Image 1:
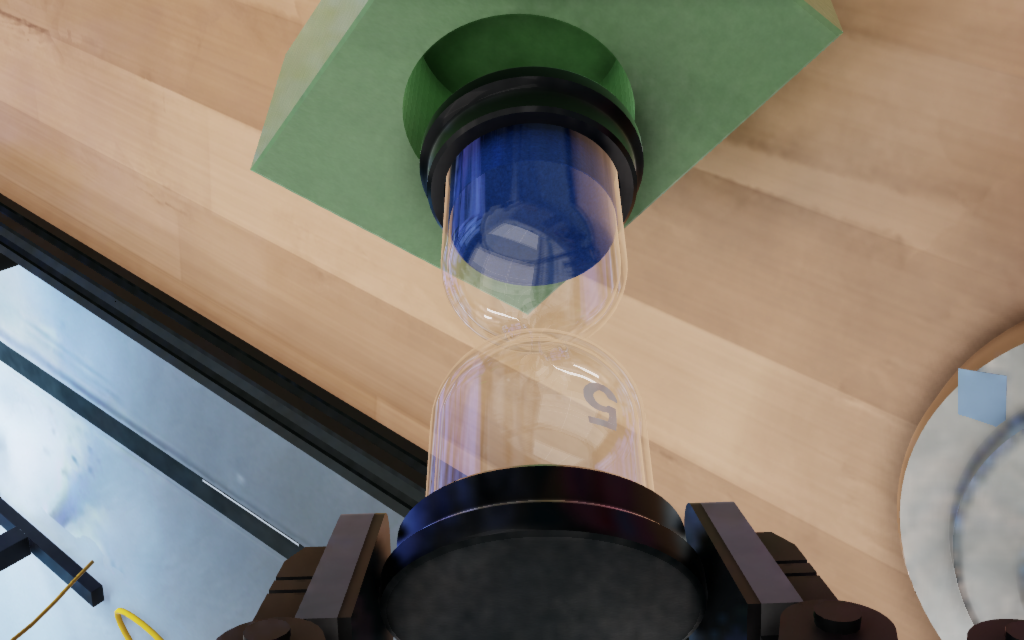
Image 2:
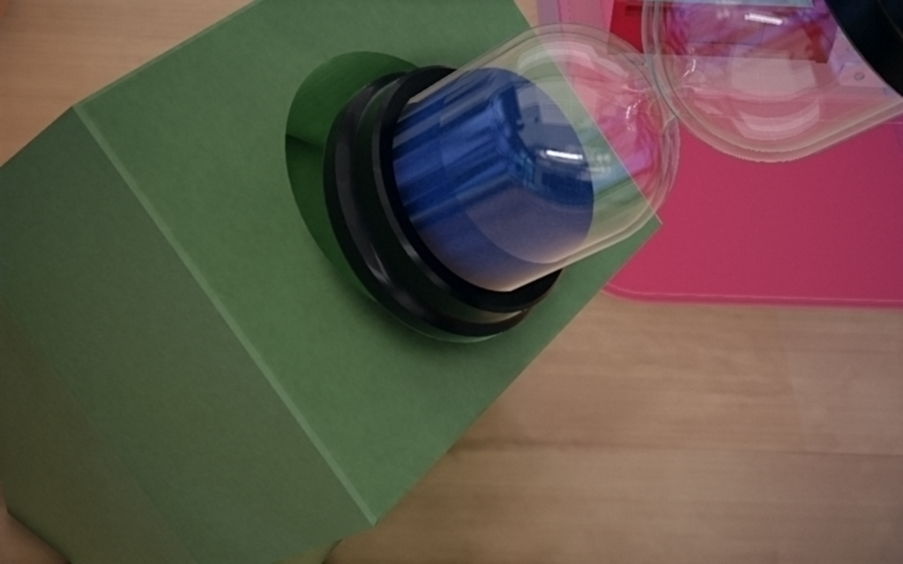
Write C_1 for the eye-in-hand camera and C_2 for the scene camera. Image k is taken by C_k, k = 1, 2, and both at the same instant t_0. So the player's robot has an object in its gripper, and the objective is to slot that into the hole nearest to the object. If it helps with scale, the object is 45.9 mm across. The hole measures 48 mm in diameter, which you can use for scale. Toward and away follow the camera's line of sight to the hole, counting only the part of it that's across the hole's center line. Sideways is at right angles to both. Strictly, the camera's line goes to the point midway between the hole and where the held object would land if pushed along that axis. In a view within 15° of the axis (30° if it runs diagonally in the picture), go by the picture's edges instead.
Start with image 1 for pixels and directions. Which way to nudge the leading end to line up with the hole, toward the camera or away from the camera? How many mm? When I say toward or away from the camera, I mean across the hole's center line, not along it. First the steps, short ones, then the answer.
Image 1: leading end at (531, 158), hole at (518, 118)
Image 2: leading end at (432, 210), hole at (404, 182)
Let g be the gap along the axis, d the offset away from image 1's camera, and s the offset to the right in image 1
s ≈ 2.7 mm
In image 1 it looks 8.2 mm out along the axis: 0.59 g + 0.81 d - 0.01 s = 8.2
In image 2 it looks 1.6 mm out along the axis: 0.72 g - 0.52 d + 0.47 s = 1.6
Solving: g = 5.1 mm, d = 6.4 mm
Answer: 6.4 mm toward
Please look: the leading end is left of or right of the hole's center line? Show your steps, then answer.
Leading end at (531, 158), hole at (518, 118)
Gap along the axis ≈ 5.1 mm
Pushed straight in, it lands at (531, 143)
Its miss has a component of 13.0 px right
Scale that way ≈ 4.77 px/mm
Offset = 13.0 / 4.77 = 2.7 mm
Answer: right
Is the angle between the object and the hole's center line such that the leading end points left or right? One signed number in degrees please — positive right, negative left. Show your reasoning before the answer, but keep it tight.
Leading end at (531, 158)
50 mm back along its center line: (535, 339)
If it were straight, that would be at (530, 337)
The difference has a component of 5.2 px right
At about 5.73 px/mm, that's 5.2 / 5.73 = 0.9 mm
Its tail end leans asin(0.9 / 50) = 1° that way, so its leading end points left
Answer: -1
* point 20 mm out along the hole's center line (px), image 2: (481, 136)
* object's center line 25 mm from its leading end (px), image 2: (536, 155)
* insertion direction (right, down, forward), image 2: [-0.64, 0.32, 0.70]
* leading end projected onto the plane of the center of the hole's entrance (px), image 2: (413, 221)
